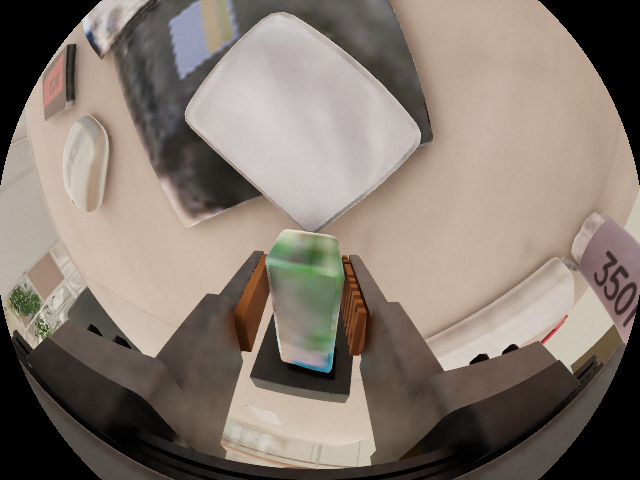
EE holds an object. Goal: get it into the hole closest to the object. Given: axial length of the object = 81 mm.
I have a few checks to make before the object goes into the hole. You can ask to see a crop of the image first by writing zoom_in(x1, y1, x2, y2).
zoom_in(200, 210, 440, 450)
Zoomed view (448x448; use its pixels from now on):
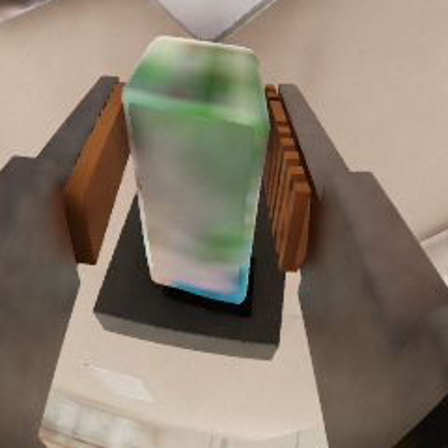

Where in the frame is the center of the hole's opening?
(211, 280)

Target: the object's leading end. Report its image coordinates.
(202, 268)

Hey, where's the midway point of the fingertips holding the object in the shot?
(197, 114)

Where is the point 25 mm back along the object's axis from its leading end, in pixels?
(201, 228)

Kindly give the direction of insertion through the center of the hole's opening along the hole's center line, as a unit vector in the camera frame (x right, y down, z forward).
[-0.03, 0.82, 0.57]

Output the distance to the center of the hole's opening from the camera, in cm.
15.2 cm

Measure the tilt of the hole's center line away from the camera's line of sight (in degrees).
24

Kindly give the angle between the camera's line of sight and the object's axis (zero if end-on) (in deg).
27

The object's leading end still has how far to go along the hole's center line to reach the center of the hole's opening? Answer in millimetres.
11 mm

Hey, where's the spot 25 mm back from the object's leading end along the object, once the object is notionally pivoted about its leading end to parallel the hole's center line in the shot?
(201, 230)

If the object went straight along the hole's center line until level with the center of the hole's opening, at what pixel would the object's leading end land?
(202, 281)

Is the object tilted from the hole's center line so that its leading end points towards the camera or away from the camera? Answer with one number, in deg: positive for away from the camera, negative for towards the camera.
-1

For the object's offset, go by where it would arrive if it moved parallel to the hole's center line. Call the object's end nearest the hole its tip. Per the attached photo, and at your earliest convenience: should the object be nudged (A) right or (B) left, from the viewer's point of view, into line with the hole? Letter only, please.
A

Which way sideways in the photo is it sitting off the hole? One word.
left

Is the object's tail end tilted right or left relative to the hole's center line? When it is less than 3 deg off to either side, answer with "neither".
neither
